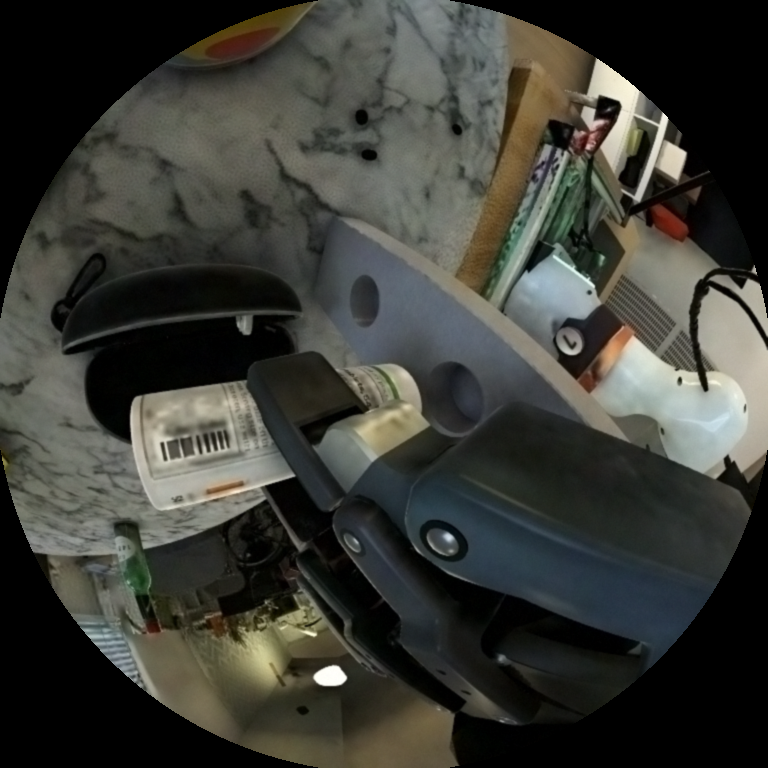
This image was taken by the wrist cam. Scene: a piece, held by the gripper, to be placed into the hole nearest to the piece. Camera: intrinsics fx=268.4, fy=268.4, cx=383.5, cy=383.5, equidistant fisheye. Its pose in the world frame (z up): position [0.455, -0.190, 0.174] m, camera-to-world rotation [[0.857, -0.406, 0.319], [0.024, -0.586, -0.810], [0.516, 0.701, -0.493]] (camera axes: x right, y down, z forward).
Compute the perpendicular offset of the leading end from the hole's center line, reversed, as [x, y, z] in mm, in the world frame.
[1.7, 4.6, 9.1]
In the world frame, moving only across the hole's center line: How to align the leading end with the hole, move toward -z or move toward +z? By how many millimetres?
9.1 mm +z
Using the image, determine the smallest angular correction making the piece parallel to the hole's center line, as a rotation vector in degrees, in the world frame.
[-1, -2, 7]
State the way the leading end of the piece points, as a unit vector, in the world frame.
[0.89, -0.45, -0.03]
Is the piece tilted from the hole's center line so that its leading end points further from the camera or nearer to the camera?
further
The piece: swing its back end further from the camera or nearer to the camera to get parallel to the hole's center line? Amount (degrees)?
6.8 degrees further
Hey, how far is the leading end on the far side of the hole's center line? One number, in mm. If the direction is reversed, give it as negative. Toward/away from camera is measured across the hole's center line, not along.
8.8
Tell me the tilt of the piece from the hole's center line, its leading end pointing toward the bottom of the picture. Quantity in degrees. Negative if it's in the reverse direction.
1.6
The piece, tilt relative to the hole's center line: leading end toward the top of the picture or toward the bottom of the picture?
down
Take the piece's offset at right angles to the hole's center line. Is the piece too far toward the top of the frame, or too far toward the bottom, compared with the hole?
Too far toward the top
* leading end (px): [392, 402]
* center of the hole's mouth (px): [452, 398]
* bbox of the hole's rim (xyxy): [426, 361, 483, 433]
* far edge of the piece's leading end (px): [369, 409]
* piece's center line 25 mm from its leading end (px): [335, 415]
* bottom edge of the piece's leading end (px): [402, 438]
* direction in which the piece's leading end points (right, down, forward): [0.74, -0.12, 0.67]
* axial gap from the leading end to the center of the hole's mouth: 22.7 mm
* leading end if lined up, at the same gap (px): [410, 412]
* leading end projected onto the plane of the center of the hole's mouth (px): [433, 390]
